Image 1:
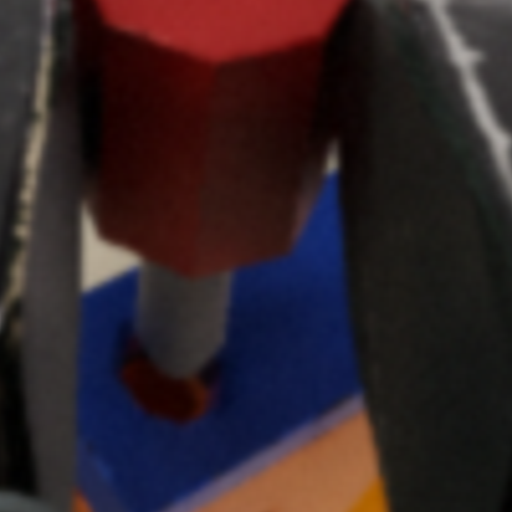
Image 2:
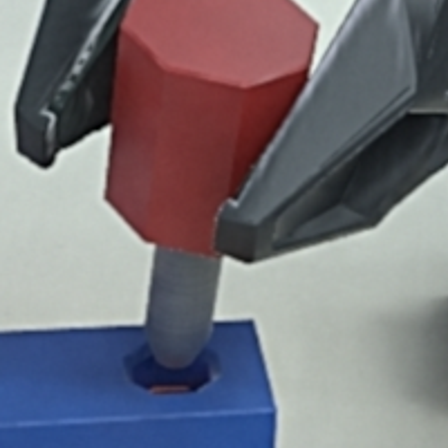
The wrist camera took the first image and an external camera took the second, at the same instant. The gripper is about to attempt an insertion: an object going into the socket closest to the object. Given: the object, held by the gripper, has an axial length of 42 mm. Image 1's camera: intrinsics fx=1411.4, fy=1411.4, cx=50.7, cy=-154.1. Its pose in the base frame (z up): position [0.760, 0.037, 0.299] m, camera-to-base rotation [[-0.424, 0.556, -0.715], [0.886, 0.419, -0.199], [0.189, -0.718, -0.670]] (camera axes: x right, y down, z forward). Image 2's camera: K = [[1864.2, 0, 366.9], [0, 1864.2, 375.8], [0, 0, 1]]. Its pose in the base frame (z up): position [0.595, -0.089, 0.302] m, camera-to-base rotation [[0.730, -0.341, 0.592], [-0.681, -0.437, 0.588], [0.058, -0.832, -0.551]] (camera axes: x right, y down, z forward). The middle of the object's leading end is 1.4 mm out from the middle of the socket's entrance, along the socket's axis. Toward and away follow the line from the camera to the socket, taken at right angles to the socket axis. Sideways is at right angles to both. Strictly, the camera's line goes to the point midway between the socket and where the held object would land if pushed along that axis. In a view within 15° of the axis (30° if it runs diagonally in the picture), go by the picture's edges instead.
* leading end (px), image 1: (176,357)
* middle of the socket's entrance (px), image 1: (174,366)
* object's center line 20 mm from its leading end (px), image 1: (193,191)
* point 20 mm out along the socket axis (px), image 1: (243,234)
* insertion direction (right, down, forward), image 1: [-0.19, 0.72, 0.67]
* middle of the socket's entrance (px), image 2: (172,366)
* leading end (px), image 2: (173,355)
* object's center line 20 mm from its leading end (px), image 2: (195,210)
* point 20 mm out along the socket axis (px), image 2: (172,198)
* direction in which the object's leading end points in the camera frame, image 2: [-0.18, 0.70, 0.69]
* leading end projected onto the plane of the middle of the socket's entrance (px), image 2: (173,366)
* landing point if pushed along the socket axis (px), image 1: (172,365)
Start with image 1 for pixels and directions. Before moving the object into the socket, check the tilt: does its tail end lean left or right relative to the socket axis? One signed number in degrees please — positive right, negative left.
-12.7
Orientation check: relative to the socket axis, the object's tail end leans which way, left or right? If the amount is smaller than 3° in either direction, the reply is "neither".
left
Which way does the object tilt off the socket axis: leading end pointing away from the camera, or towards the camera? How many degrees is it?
1.5° towards
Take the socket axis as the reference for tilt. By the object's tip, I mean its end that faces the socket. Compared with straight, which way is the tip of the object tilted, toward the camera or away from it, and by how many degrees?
Toward the camera, 1.5°
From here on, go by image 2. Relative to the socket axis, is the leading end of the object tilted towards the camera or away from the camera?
away
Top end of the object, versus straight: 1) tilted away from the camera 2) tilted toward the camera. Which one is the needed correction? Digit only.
1
